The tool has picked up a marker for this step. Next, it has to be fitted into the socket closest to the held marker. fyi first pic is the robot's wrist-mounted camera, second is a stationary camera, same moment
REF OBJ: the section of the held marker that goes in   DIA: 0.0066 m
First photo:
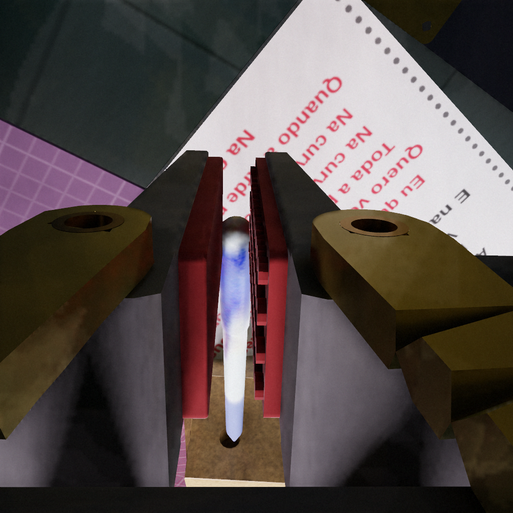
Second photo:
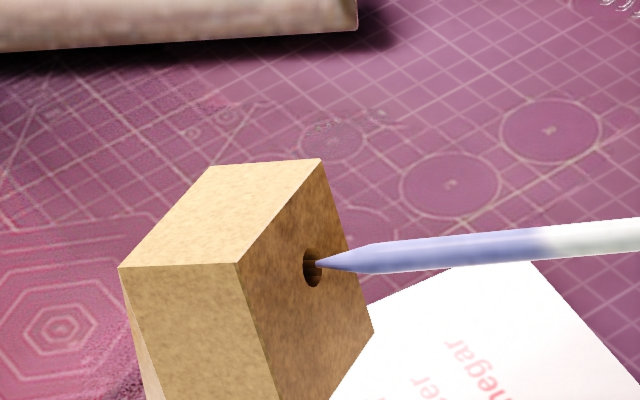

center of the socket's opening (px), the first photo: x=229, y=437
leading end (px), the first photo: x=234, y=439
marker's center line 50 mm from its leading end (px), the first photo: x=234, y=399
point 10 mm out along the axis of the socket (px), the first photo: x=229, y=429
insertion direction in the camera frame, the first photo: [-0.04, 0.62, 0.78]
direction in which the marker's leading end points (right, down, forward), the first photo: [-0.04, 0.58, 0.81]
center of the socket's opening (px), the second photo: x=312, y=266
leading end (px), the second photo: x=316, y=264
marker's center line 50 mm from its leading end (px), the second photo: x=518, y=245
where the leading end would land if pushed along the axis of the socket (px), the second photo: x=306, y=264
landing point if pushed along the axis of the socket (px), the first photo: x=234, y=441
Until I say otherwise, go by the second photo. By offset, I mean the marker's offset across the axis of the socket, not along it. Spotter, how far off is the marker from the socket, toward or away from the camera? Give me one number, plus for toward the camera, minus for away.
+3 mm
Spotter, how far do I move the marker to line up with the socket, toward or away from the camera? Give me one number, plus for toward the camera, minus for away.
-3 mm
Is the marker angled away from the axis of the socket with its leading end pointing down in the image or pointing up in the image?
down
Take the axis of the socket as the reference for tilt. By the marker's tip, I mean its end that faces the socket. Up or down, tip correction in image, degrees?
Up 3°
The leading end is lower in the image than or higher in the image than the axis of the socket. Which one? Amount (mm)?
0 mm
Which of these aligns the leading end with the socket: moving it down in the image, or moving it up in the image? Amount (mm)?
0 mm
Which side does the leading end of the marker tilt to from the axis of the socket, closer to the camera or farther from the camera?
farther
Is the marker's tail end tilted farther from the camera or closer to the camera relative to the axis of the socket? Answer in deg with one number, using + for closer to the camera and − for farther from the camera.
2
